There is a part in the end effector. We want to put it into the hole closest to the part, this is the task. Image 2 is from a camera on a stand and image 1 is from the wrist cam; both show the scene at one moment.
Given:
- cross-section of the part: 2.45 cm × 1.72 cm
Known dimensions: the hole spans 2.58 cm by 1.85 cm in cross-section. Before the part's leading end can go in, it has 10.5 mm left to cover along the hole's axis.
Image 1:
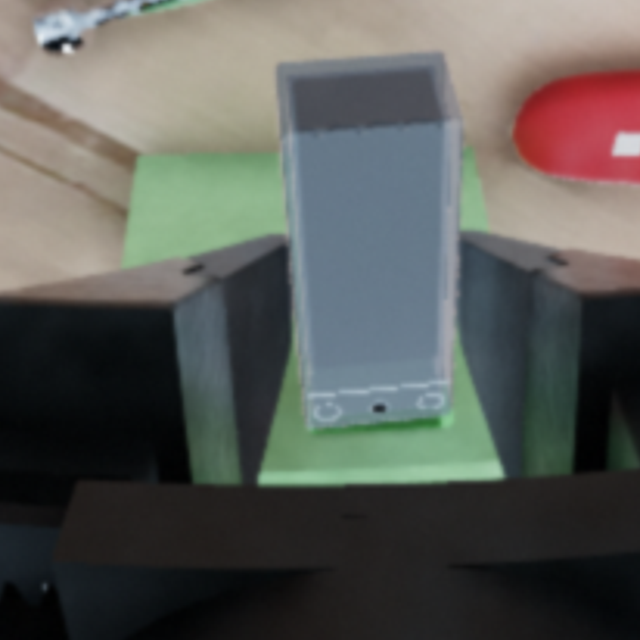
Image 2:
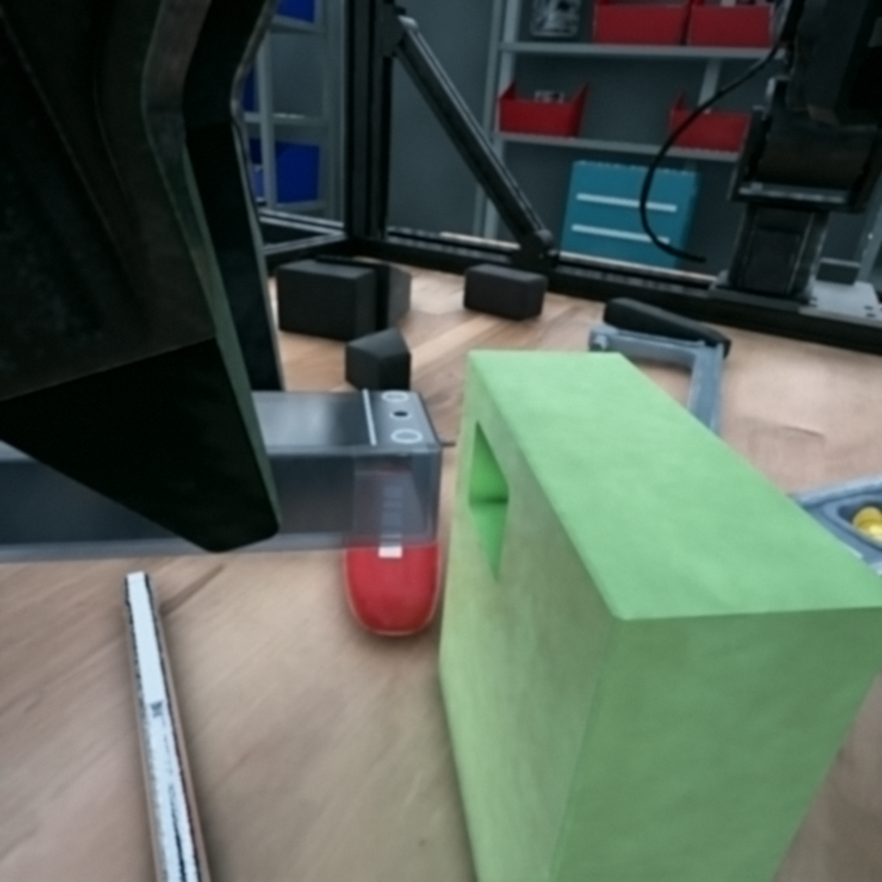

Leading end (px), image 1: (373, 386)
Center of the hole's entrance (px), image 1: (378, 390)
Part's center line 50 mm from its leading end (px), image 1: (367, 167)
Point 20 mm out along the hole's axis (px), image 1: (377, 318)
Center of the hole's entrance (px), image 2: (486, 496)
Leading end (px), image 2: (429, 463)
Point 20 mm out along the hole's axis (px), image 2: (370, 498)
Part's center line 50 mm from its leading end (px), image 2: (101, 469)
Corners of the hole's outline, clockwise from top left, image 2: (476, 416), (510, 489), (496, 587), (467, 501)
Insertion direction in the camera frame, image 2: [0.99, 0.00, 0.16]
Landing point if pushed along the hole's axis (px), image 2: (492, 462)
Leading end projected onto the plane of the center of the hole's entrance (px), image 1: (373, 422)
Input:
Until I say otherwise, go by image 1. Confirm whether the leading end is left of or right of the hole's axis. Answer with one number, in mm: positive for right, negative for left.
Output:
-1
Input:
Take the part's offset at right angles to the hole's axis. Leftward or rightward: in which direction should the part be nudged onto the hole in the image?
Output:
Rightward
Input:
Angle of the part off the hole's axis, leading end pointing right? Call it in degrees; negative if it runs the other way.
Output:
1
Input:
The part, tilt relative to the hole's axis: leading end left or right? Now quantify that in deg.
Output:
Right, 1 degree
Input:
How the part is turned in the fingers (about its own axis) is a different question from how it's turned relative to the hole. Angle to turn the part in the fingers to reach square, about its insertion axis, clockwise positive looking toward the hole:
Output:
+6°
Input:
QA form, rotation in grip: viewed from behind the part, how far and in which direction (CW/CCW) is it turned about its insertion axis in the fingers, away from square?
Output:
6° CCW
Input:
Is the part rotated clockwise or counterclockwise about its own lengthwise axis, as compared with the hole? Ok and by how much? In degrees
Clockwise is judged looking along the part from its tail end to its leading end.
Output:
Counterclockwise, 3 degrees
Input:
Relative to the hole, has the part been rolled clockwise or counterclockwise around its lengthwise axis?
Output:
Counterclockwise
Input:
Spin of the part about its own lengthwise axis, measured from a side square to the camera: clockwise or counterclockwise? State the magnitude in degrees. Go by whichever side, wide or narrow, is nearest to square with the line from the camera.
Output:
Counterclockwise, 6 degrees
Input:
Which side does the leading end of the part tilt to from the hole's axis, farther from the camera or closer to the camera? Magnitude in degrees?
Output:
0 degrees
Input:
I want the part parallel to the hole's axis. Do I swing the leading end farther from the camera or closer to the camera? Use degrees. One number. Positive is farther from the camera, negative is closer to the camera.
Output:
0
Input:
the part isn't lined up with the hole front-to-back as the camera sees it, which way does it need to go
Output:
back, away from the camera
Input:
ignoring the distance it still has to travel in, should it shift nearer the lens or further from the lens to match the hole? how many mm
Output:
further from the lens, 7 mm
